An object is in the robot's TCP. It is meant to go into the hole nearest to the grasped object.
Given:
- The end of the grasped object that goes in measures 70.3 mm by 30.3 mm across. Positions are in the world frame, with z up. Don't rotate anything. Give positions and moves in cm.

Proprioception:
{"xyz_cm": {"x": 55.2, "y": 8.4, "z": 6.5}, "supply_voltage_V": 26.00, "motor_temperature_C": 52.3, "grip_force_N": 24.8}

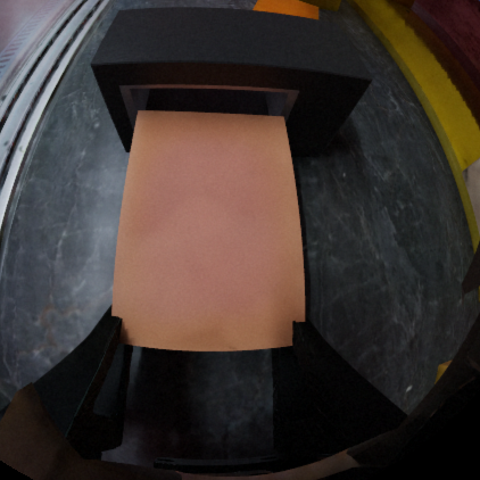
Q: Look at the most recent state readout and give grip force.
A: 24.8 N
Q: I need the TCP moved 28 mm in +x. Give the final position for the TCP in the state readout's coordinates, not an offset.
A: {"x": 58.0, "y": 8.4, "z": 6.5}
